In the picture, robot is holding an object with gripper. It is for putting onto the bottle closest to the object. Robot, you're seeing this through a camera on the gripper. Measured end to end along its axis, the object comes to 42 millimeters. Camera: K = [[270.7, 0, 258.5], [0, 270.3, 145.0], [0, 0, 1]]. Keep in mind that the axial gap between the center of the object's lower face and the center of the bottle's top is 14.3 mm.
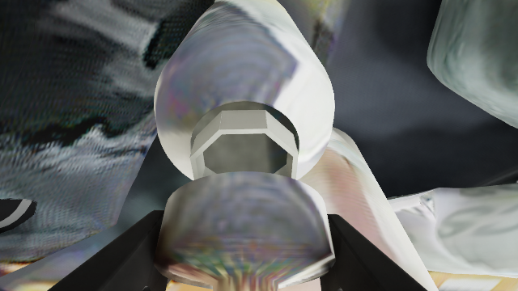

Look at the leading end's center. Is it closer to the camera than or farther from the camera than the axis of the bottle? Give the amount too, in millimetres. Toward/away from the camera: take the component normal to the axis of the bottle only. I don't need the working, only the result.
0.0 mm
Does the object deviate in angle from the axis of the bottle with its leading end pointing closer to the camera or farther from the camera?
Closer
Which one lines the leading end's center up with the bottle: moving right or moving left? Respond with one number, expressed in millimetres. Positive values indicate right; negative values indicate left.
-0.5
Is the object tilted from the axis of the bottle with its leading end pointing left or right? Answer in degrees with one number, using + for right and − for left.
0
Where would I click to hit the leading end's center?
[246, 212]
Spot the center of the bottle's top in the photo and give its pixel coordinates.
[244, 173]
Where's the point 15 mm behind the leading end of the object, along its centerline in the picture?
[245, 280]
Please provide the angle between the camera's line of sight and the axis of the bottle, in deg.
41°
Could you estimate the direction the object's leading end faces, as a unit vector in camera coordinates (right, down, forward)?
[-0.02, -0.76, 0.65]
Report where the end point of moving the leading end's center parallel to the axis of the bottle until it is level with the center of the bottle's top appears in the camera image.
[246, 173]
